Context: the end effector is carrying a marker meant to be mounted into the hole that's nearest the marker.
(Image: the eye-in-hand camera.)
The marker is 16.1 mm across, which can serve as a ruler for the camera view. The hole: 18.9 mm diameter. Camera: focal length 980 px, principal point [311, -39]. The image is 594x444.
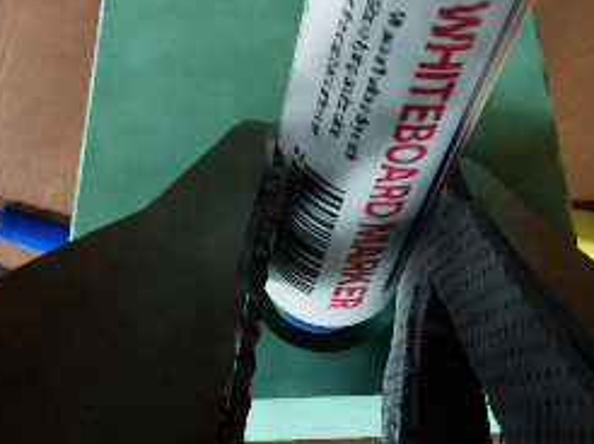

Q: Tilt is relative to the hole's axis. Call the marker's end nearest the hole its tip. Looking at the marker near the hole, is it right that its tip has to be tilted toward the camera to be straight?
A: No

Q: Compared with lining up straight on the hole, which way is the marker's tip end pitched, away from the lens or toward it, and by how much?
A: Toward the lens, 2°

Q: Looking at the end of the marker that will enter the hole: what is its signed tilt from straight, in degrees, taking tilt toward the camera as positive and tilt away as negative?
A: 2°

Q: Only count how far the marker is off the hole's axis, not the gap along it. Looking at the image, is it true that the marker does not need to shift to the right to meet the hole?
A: No

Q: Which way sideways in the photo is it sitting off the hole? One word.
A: left

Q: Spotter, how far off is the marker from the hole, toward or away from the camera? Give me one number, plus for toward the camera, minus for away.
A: +2.1 mm

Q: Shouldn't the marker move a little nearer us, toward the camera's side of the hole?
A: No

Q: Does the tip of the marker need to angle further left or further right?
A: Further right

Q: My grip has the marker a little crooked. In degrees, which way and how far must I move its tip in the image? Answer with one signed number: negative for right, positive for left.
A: -13°
